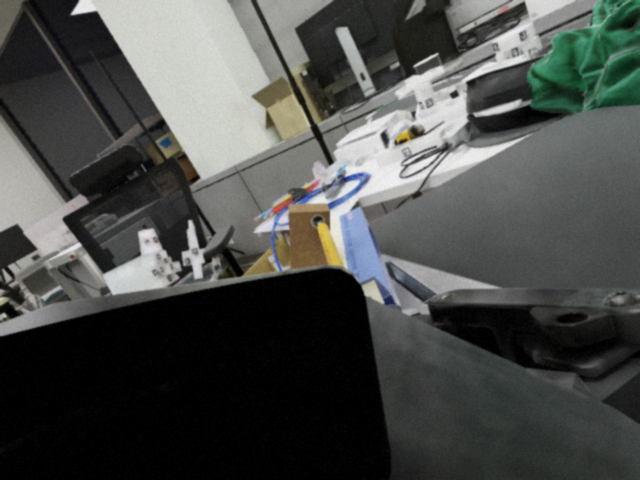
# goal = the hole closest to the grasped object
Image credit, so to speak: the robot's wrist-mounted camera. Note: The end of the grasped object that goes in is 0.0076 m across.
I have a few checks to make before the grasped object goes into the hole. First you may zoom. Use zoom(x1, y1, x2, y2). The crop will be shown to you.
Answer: zoom(280, 180, 380, 280)
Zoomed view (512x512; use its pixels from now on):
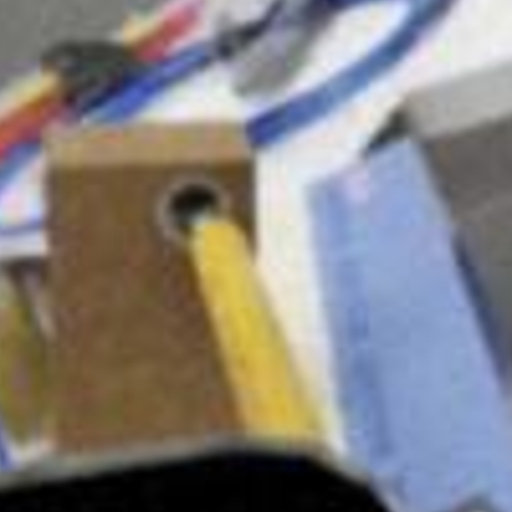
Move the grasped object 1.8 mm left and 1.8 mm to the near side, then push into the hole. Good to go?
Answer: Yes. It's already straight, so go ahead.
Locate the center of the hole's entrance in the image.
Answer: [194, 212]
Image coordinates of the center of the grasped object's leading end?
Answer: [211, 225]
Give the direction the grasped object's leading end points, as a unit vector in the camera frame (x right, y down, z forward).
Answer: [-0.08, -0.27, 0.96]
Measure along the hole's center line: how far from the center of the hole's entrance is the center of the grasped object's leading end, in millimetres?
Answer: Can't tell exactly from this far: about 0 to 9 mm. A closer look would settle it.
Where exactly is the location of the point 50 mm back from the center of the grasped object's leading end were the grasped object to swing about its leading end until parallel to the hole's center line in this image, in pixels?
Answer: [242, 332]
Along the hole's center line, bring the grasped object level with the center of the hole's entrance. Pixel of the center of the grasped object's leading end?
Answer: [209, 220]
